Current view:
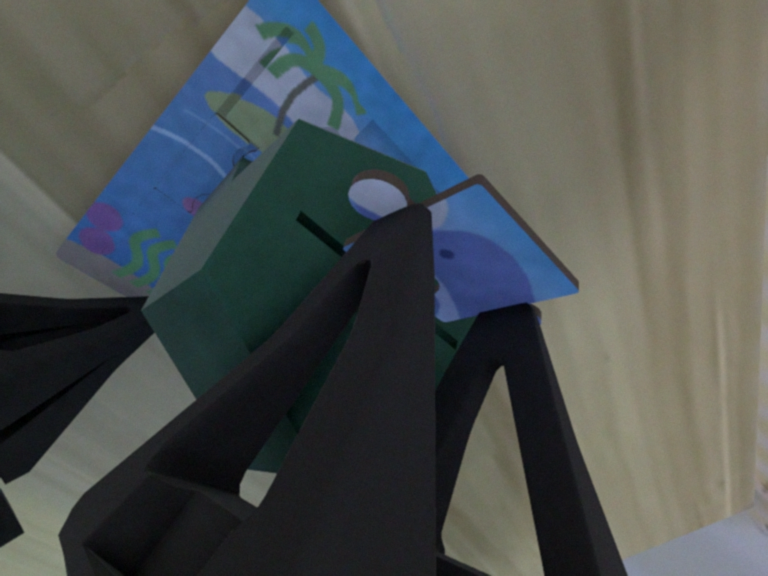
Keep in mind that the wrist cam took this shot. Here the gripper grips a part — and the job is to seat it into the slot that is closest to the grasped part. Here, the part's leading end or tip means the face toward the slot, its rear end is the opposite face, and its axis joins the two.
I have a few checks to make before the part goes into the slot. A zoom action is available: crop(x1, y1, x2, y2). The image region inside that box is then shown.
crop(150, 40, 550, 440)
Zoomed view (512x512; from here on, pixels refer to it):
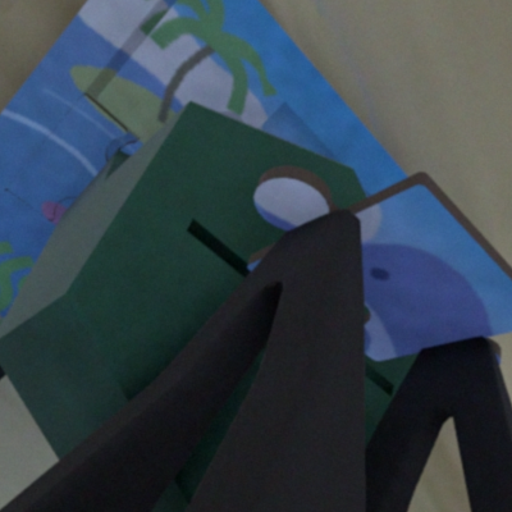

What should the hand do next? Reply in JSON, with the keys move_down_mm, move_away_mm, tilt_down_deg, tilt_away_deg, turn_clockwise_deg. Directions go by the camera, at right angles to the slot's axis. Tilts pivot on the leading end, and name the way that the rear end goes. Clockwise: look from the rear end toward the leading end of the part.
{"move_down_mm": 0.2, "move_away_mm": 3.2, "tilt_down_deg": 0, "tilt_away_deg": 0, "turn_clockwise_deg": 4}

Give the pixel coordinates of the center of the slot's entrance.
[304, 318]

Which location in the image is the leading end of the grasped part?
[318, 313]

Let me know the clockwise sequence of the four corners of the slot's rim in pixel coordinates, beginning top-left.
[193, 218], [394, 385], [391, 397], [186, 230]

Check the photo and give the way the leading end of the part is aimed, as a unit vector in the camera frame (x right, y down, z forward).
[-0.69, 0.23, 0.69]

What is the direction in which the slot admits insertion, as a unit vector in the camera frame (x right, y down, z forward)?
[-0.69, 0.24, 0.69]

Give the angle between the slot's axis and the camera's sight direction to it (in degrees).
46.9

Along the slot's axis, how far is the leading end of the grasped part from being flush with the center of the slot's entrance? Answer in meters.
0.0071 m

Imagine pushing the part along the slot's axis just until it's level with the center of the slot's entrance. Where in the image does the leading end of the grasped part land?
[294, 321]
